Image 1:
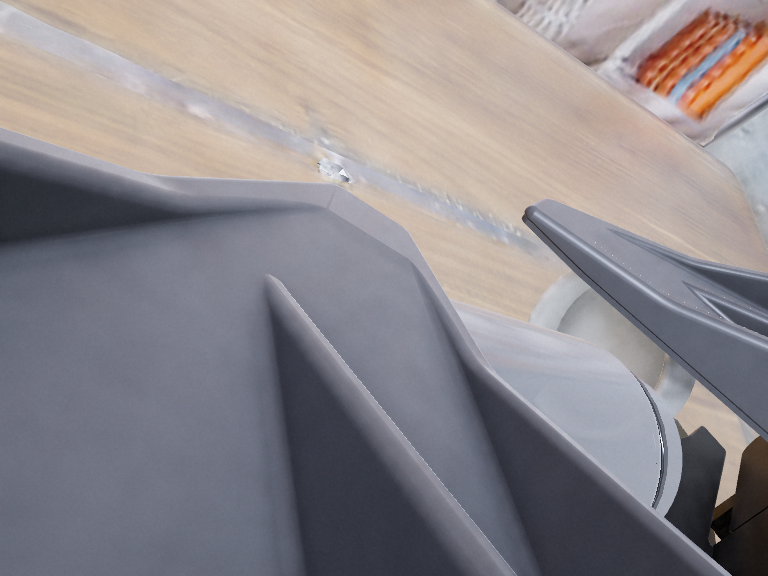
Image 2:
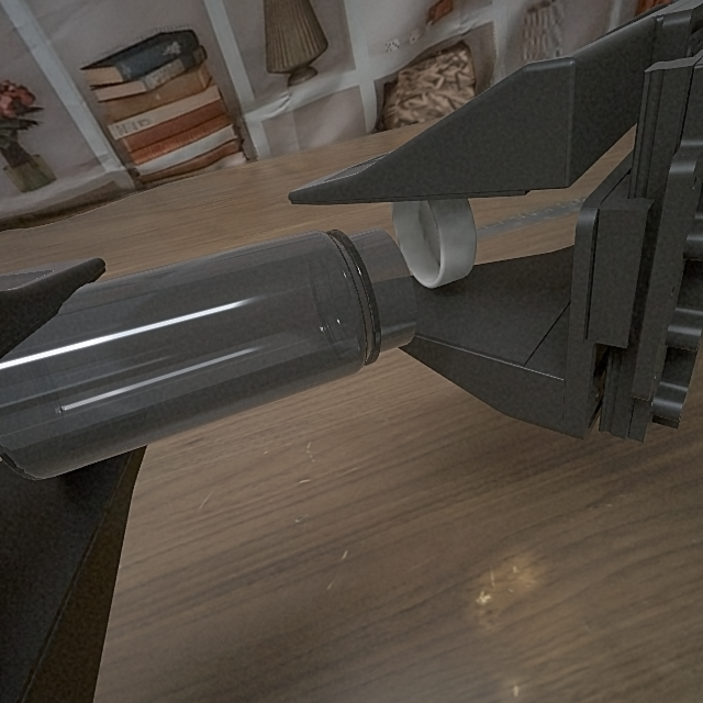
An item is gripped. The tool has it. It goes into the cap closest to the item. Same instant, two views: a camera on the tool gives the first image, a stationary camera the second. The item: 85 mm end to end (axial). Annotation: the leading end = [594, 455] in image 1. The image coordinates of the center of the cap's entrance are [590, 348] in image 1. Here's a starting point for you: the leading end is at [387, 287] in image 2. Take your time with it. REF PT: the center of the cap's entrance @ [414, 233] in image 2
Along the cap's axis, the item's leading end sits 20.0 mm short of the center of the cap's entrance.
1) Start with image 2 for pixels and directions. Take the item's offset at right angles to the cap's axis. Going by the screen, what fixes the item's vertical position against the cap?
Bring it higher
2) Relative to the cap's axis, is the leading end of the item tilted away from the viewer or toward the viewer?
away
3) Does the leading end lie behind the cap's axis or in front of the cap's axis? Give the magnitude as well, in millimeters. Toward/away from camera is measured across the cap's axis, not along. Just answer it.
22.9 mm in front
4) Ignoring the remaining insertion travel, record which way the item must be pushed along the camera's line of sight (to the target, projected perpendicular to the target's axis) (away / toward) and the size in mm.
Away, 22.9 mm
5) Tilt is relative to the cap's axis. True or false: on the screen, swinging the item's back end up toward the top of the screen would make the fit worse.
True
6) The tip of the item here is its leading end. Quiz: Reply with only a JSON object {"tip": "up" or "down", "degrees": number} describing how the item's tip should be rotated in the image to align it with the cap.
{"tip": "up", "degrees": 3}
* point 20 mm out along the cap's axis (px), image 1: [529, 334]
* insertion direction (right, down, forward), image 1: [0.73, 0.18, 0.66]
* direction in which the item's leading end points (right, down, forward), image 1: [0.64, 0.19, 0.74]
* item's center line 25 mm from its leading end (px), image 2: [294, 314]
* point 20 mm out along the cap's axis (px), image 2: [353, 253]
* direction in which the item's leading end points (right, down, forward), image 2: [0.92, -0.30, 0.27]
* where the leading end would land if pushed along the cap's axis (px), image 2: [457, 263]
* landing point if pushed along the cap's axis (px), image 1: [655, 460]
